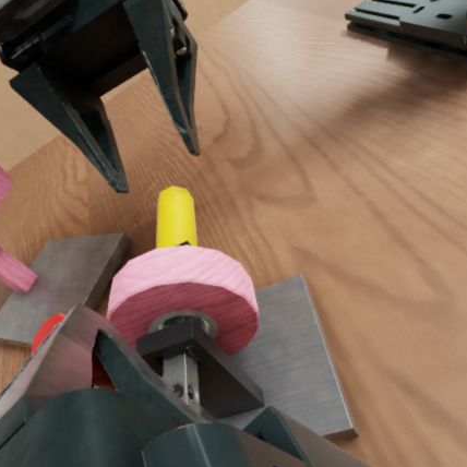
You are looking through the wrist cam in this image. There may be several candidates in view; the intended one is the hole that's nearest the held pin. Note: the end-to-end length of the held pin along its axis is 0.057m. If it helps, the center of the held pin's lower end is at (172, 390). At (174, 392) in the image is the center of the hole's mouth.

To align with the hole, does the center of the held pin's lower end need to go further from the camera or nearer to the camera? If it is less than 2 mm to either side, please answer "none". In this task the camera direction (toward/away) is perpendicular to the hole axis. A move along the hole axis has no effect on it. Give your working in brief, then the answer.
Leading end at (172, 390), hole at (174, 392)
Gap along the axis ≈ 2.7 mm
Pushed straight in, it lands at (175, 392)
Its miss has a component of 1.5 px nearer to the camera
Scale that way ≈ 1.99 px/mm
Offset = 1.5 / 1.99 = 0.8 mm
=> none
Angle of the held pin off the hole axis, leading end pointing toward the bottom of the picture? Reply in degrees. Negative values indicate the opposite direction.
-8
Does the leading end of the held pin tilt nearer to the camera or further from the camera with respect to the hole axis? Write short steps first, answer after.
If it were straight, the held pin would be seen about 39° from end-on
It's seen about 45° from end-on
Its rear end leans 45 - 39 = 6° further from the camera, so its leading end points nearer to the camera
=> Nearer
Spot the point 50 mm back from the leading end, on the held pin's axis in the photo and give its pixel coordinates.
(65, 345)
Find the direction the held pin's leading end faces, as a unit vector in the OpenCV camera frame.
[0.60, 0.50, 0.63]
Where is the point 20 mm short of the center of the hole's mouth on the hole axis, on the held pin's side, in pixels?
(145, 371)
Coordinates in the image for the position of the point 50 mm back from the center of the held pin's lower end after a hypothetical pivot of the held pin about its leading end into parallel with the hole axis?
(86, 329)
